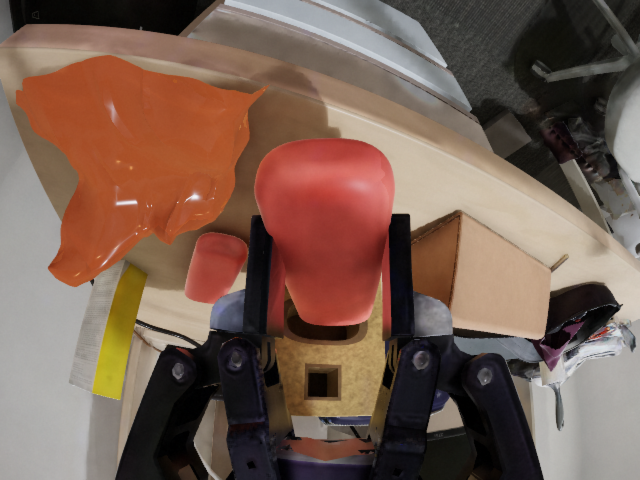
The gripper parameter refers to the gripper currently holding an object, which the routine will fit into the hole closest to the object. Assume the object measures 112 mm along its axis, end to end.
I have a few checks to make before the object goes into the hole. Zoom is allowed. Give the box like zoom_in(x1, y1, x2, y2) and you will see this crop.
zoom_in(280, 50, 640, 410)
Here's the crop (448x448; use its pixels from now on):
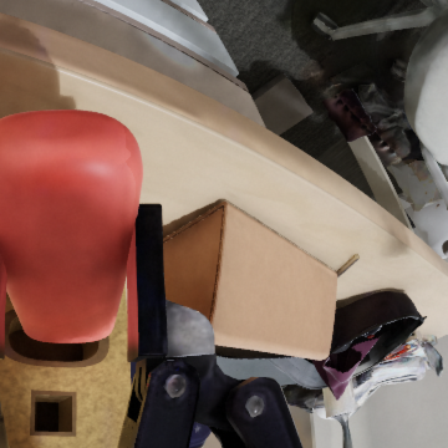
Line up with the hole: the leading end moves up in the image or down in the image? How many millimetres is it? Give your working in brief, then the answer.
Leading end at [68, 319], hole at [54, 336]
Gap along the axis ≈ 6.6 mm
Pushed straight in, it lands at [64, 323]
Its miss has a component of 13.6 px up in the image
Scale that way ≈ 2.09 px/mm
Offset = 13.6 / 2.09 = 6.5 mm
Answer: down, 6.5 mm
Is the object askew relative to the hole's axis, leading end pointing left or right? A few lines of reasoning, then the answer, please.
Leading end at [68, 319]
50 mm back along its center line: [64, 269]
If it were straight, that would be at [103, 271]
The difference has a component of 38.1 px left
At about 2.94 px/mm, that's 38.1 / 2.94 = 13.0 mm
Its tail end leans asin(13.0 / 50) = 15° that way, so its leading end points right
Answer: right
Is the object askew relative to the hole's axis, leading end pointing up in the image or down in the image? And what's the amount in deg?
down, 1 deg
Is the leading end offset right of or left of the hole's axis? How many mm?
right, 4.7 mm
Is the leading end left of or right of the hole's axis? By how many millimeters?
right, 4.7 mm
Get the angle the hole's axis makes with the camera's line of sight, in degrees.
20 deg
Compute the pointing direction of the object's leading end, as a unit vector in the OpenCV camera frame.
[0.07, 0.52, 0.85]
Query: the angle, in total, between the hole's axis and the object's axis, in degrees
15 deg
